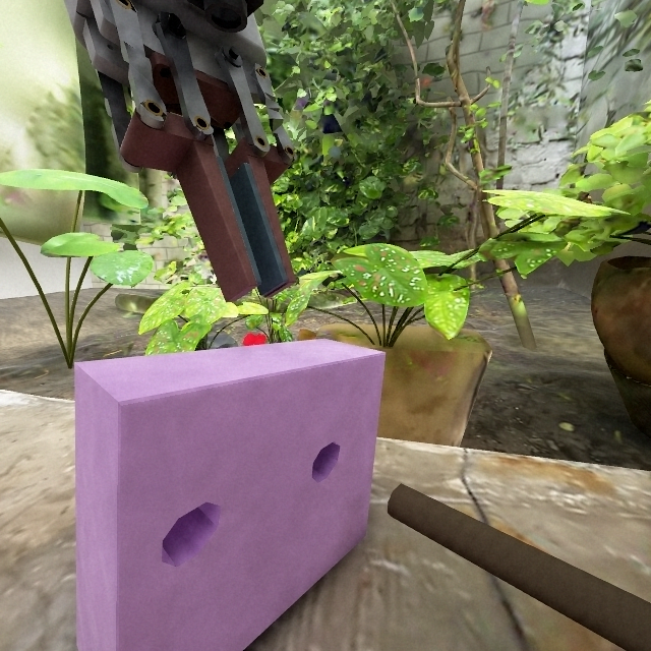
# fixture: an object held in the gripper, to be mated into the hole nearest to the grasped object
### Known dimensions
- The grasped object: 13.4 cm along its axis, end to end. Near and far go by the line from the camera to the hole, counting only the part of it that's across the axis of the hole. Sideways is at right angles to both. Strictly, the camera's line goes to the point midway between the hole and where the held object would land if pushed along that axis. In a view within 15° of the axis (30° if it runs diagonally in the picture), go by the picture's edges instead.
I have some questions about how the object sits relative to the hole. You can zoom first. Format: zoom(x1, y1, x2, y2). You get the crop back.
zoom(220, 351, 520, 651)
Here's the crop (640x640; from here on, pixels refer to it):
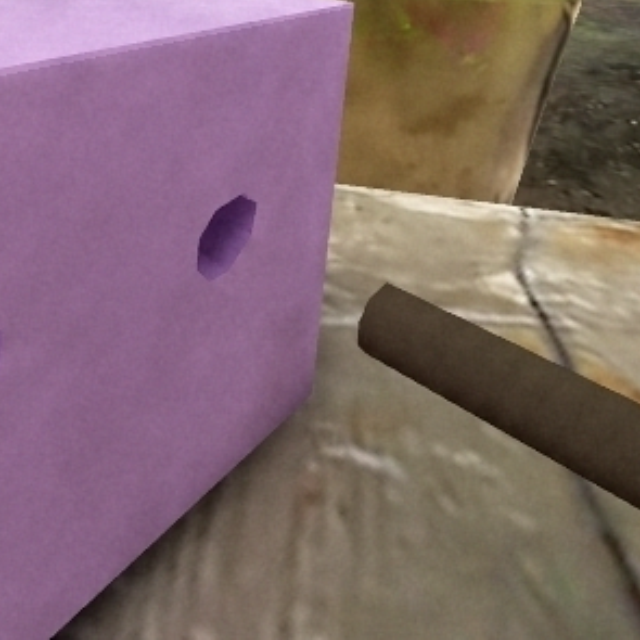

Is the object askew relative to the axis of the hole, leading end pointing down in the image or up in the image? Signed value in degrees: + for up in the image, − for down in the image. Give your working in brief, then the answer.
Leading end at (377, 316)
30 mm back along its center line: (573, 419)
If it were straight, that would be at (575, 425)
The difference has a component of 5.2 px up in the image
At about 8.16 px/mm, that's 5.2 / 8.16 = 0.6 mm
Its back end leans asin(0.6 / 30) = 1° that way, so its leading end points down in the image
Answer: -1

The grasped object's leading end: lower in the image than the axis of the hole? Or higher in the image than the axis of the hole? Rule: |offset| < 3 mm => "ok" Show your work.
Leading end at (377, 316), hole at (228, 235)
Gap along the axis ≈ 32.4 mm
Pushed straight in, it lands at (228, 234)
Its miss has a component of 1.7 px up in the image
Scale that way ≈ 5.5 px/mm
Offset = 1.7 / 5.5 = 0.3 mm
Answer: ok

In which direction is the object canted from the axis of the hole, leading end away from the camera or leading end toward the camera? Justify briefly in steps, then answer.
Leading end at (377, 316)
30 mm back along its center line: (573, 419)
If it were straight, that would be at (575, 425)
The difference has a component of 2.5 px toward the camera
At about 1.2 px/mm, that's 2.5 / 1.2 = 2.1 mm
Its back end leans asin(2.1 / 30) = 4° that way, so its leading end points away from the camera
Answer: away
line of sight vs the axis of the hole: 57°
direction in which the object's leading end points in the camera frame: [-0.72, -0.09, 0.69]
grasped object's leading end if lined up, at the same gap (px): (376, 318)
